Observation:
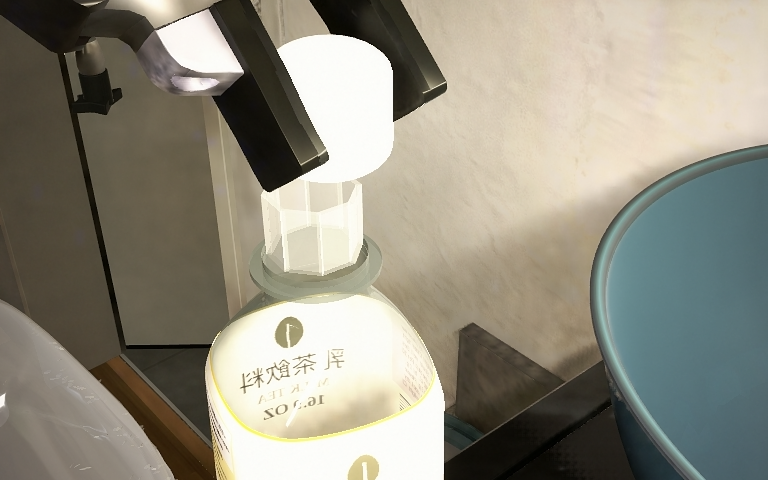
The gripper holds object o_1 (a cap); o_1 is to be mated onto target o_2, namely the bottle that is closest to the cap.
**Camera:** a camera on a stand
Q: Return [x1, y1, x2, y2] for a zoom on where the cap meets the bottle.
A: [210, 10, 460, 260]
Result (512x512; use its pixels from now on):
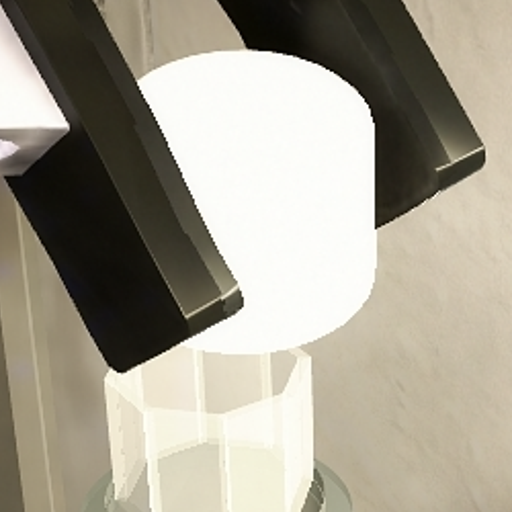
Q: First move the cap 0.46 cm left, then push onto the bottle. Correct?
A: Not yet. Tilt the cap's top 12° away from the camera, pivoting on its lower end. Then make that move, and guide it straight on.
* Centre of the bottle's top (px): (207, 367)
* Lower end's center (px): (244, 268)
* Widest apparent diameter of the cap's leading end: 262 px
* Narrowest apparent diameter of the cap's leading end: 165 px
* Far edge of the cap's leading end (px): (239, 189)
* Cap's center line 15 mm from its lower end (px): (240, 157)
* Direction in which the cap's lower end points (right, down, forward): [-0.02, 0.71, 0.71]
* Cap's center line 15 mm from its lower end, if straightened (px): (239, 142)
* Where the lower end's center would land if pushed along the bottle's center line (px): (247, 368)
